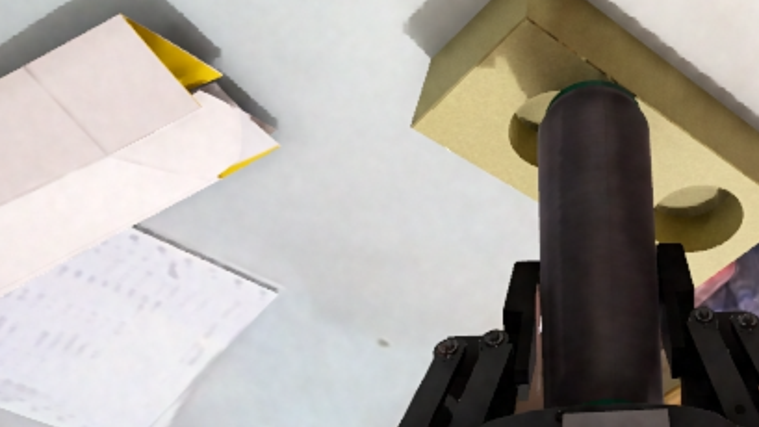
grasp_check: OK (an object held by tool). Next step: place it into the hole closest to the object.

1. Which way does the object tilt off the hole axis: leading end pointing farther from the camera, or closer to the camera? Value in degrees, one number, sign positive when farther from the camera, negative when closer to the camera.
1.2
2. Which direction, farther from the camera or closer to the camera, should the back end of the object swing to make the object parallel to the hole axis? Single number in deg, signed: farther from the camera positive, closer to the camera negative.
1.2
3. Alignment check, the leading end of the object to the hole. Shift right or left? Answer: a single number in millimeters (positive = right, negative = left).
-11.4
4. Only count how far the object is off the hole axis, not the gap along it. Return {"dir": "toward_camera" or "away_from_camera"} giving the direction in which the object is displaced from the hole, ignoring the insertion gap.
{"dir": "toward_camera"}
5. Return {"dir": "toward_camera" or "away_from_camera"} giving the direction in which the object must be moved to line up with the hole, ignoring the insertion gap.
{"dir": "away_from_camera"}
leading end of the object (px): (593, 119)
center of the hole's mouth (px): (562, 132)
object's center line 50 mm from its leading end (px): (597, 235)
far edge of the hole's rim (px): (563, 171)
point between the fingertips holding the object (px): (599, 278)
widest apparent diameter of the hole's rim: 107 px
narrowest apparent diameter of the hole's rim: 81 px
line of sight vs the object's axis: 40.9 deg
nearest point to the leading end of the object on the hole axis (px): (561, 145)
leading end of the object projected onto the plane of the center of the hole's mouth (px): (592, 106)
